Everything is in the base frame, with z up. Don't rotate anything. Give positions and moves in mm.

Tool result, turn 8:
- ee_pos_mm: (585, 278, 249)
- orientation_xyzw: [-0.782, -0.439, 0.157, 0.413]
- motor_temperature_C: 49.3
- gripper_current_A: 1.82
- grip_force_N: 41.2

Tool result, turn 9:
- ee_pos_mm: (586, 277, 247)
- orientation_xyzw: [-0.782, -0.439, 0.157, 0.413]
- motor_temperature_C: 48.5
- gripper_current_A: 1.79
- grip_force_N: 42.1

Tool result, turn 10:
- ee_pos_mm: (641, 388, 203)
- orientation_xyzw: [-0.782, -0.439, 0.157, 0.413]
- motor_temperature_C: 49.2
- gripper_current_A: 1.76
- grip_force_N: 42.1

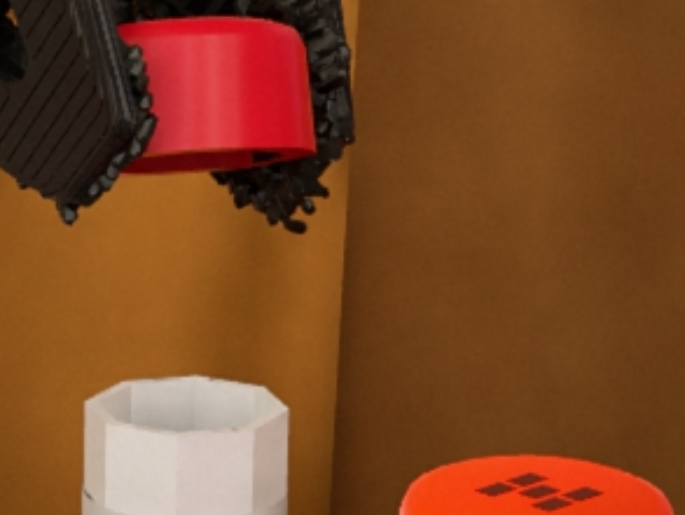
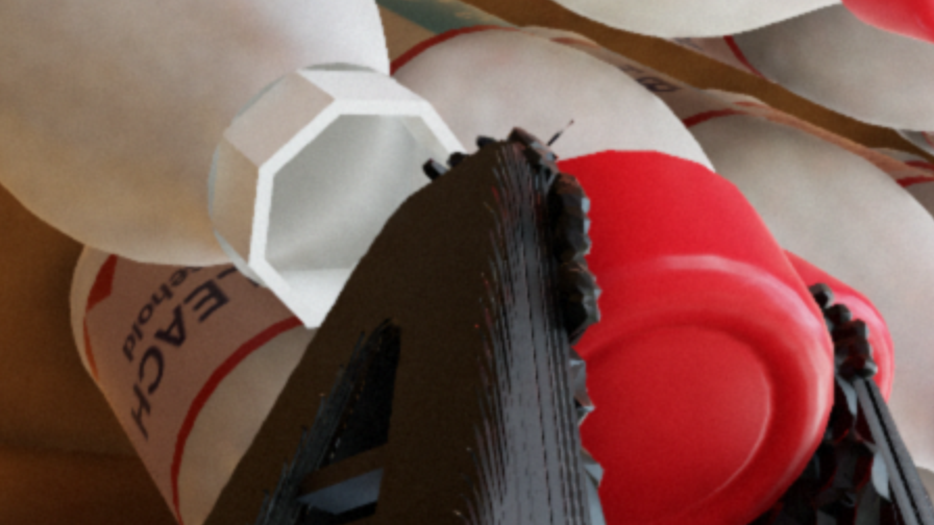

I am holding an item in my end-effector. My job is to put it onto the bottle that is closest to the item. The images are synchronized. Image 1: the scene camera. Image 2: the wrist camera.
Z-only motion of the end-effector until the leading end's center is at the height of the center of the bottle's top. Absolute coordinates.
(641, 388, 172)

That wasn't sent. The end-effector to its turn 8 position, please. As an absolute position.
(585, 278, 249)

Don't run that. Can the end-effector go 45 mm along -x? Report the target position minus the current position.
(-45, 0, 0)
